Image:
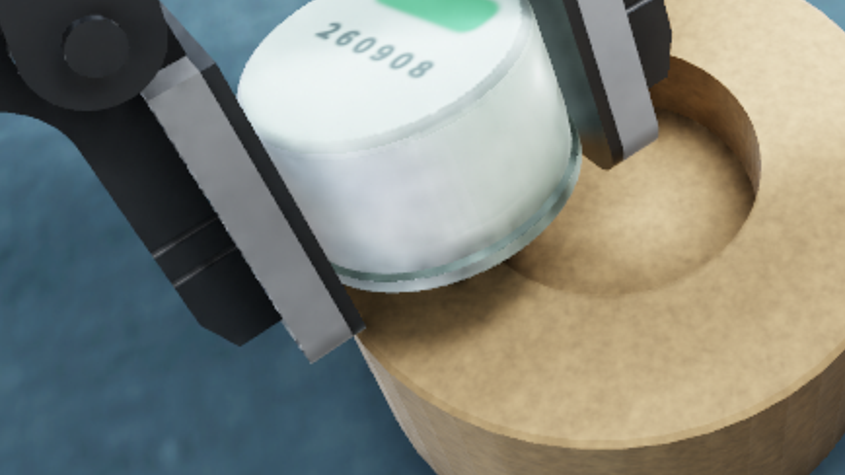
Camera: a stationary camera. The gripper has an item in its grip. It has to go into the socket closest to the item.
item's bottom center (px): [440, 184]
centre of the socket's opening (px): [609, 162]
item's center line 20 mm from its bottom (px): [380, 46]
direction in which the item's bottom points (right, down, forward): [0.23, 0.74, 0.63]
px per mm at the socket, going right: 8.2
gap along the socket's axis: 6.9 mm
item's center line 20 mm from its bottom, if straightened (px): [405, 75]
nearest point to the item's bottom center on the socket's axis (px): [605, 129]
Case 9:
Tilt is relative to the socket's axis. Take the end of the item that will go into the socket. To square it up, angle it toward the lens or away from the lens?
Away from the lens
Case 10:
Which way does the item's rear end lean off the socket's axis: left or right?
left
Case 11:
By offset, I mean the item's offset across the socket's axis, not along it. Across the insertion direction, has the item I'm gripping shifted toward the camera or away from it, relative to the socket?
It has shifted toward the camera.
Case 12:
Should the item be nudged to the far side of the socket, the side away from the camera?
Yes
